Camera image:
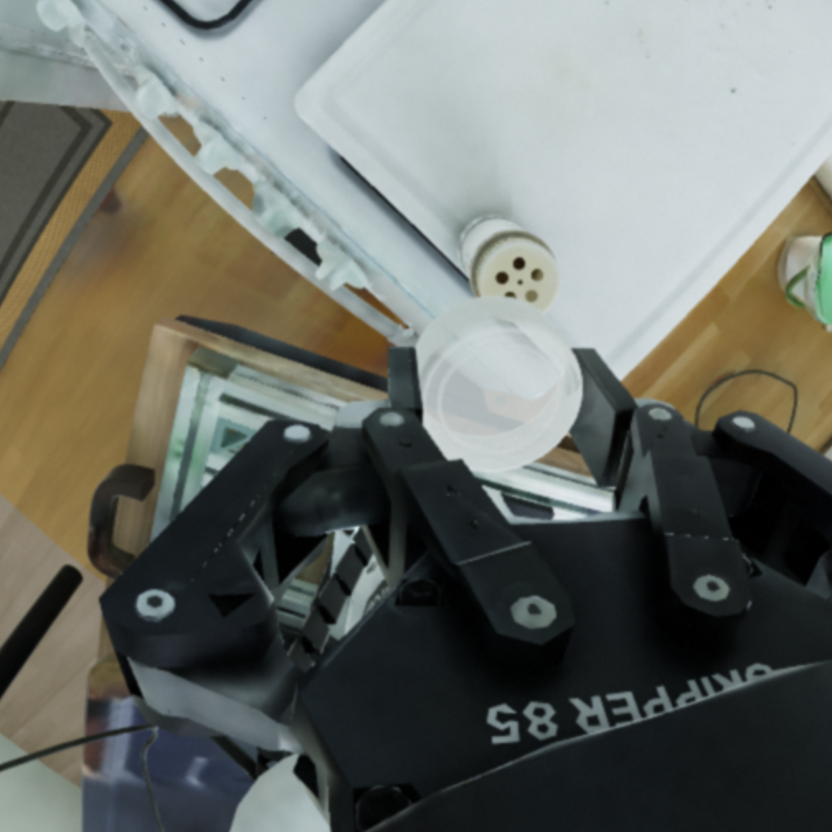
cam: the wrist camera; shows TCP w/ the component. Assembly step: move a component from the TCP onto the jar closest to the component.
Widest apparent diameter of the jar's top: 84 px
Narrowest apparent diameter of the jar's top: 80 px
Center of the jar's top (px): [520, 282]
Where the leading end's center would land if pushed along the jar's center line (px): [456, 280]
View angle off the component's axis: 28°
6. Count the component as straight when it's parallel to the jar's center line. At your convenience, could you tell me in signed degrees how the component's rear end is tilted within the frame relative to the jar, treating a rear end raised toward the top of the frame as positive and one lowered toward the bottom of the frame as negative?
-6°
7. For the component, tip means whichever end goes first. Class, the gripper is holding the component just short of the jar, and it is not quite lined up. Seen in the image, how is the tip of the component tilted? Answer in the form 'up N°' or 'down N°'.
up 6°
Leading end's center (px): [488, 371]
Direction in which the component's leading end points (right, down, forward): [-0.01, -0.31, 0.95]
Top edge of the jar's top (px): [522, 240]
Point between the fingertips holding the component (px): [489, 375]
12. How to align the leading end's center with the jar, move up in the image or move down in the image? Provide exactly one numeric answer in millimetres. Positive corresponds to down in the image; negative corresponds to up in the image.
0.9
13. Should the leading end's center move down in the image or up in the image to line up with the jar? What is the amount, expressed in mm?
0.9 mm down
